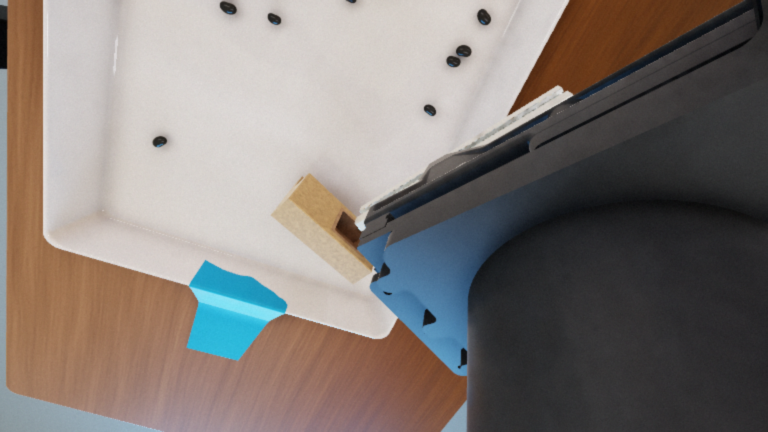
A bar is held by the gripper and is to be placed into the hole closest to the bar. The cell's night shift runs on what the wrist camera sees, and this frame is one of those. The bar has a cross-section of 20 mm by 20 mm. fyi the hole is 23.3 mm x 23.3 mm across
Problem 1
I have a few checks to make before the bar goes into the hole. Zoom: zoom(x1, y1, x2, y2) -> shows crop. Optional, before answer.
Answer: zoom(300, 180, 410, 290)
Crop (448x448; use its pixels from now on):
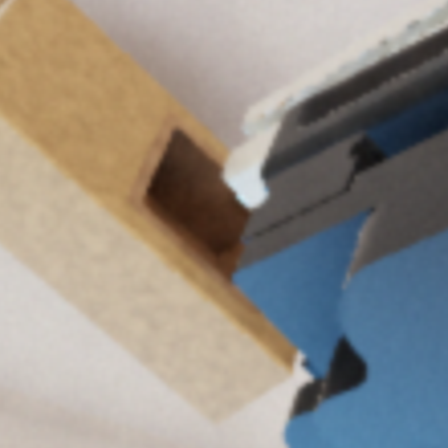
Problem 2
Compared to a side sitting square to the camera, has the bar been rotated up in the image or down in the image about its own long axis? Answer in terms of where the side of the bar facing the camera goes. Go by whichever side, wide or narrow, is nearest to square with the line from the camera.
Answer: Down
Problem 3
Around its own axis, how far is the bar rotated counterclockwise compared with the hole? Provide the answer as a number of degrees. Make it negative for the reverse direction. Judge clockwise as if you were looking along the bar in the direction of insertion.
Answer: 0
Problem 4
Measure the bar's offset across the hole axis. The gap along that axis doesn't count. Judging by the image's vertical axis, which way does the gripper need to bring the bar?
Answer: Up
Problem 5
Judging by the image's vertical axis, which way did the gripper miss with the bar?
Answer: Down
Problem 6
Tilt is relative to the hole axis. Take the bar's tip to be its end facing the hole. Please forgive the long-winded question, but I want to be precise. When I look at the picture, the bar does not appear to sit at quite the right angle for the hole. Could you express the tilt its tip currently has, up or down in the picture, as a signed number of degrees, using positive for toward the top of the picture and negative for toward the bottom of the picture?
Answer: +6°
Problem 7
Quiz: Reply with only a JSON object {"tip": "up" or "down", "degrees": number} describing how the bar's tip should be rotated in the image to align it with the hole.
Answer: {"tip": "down", "degrees": 6}
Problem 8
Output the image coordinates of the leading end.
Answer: (277, 186)
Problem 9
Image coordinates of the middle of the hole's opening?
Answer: (212, 209)
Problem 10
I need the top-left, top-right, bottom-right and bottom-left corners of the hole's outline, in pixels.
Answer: (176, 124), (274, 216), (250, 300), (140, 202)
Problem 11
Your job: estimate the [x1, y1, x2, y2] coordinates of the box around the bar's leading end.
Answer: [220, 105, 328, 271]
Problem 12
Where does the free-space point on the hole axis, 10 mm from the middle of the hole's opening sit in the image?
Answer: (255, 176)
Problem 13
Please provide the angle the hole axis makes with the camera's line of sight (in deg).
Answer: 59°
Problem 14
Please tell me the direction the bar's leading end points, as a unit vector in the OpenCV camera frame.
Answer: [-0.78, 0.45, 0.44]
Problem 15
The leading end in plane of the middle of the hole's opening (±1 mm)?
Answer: No
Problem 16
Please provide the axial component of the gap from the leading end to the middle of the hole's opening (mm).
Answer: 13.9 mm
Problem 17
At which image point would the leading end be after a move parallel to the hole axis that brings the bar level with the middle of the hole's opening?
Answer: (215, 232)
